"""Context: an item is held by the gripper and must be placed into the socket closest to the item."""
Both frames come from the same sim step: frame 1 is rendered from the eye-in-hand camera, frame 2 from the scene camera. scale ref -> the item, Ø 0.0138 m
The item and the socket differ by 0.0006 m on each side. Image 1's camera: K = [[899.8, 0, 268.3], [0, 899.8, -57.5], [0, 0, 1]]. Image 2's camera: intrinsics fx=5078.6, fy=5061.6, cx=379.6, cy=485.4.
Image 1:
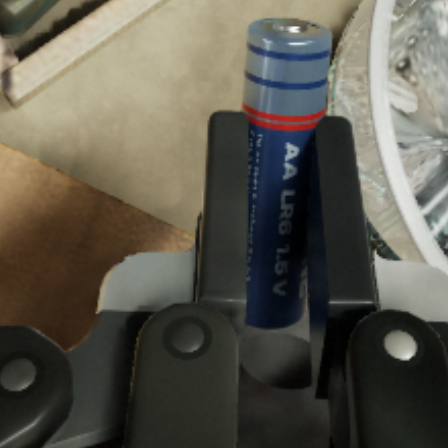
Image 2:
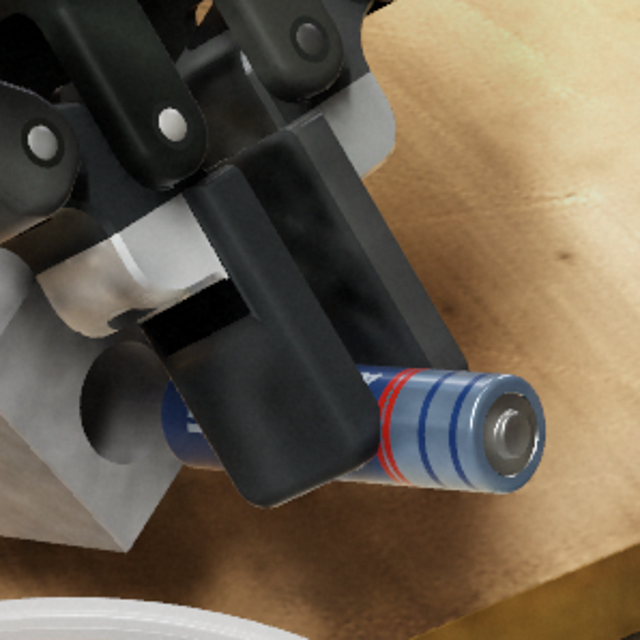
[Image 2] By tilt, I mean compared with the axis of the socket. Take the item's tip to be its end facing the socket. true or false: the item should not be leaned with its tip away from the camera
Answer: false

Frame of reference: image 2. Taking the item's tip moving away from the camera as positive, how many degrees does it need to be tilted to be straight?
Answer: 3.4°

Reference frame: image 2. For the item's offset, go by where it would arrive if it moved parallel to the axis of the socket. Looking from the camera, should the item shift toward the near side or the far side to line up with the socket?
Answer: Near side
